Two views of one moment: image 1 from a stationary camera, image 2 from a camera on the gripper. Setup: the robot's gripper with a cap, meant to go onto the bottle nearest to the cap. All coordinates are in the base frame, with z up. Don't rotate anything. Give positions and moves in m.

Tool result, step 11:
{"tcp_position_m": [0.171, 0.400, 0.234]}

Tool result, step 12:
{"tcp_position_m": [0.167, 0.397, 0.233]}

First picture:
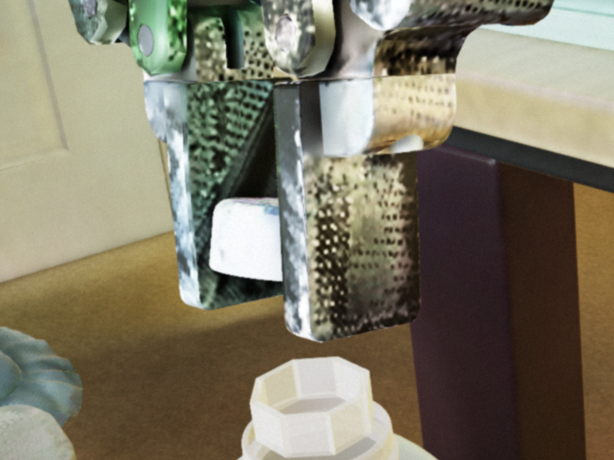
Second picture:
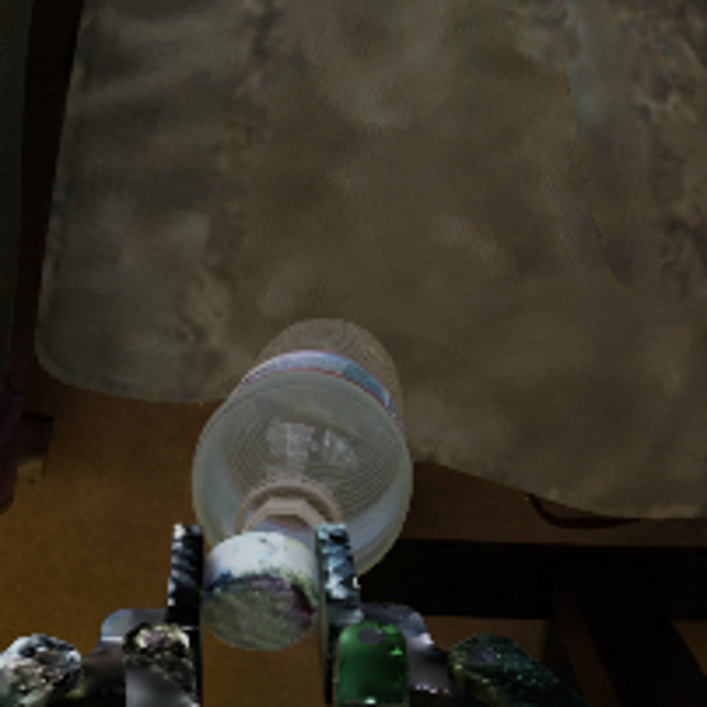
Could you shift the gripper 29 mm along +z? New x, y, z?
[0.167, 0.397, 0.262]
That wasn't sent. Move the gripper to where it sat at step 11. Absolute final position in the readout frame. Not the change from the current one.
[0.171, 0.400, 0.234]
